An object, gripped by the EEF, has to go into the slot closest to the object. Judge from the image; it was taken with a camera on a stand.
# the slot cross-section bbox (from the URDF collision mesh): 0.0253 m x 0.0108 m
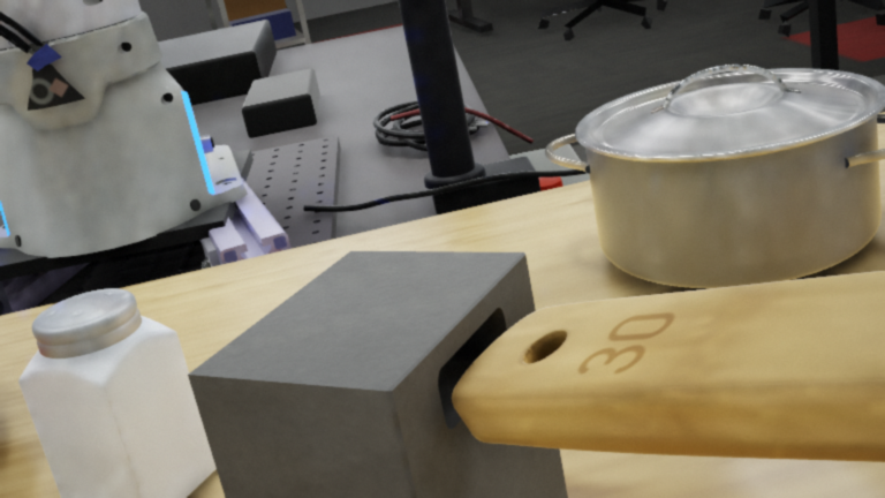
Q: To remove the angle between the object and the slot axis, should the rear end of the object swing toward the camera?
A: no

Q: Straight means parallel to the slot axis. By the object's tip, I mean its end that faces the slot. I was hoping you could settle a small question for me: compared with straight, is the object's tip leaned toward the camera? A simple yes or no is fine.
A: No

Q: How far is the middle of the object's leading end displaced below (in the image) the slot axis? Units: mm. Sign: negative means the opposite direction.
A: 1.1

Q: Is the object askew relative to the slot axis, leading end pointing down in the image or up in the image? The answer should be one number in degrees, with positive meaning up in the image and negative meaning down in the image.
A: -3

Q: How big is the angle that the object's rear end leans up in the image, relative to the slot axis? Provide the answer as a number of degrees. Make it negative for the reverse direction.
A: 3

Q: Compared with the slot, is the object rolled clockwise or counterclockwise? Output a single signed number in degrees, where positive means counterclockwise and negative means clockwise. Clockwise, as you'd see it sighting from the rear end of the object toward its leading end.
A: 11

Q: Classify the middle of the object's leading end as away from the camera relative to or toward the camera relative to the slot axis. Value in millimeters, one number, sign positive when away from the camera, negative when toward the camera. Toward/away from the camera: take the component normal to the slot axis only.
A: -1.5

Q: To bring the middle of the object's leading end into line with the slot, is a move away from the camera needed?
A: yes

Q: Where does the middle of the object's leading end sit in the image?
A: (492, 373)

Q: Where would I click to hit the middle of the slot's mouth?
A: (476, 365)

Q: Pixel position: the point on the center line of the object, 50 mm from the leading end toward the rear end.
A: (735, 373)

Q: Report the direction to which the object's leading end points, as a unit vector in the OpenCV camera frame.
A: [-0.56, 0.10, 0.82]

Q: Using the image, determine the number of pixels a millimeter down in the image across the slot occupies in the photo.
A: 6.1

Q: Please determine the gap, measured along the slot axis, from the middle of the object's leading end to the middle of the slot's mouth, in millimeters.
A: 3.8 mm

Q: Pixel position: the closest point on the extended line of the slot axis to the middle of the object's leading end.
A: (496, 367)

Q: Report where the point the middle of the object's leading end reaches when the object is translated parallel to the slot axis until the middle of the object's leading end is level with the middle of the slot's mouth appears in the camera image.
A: (471, 372)
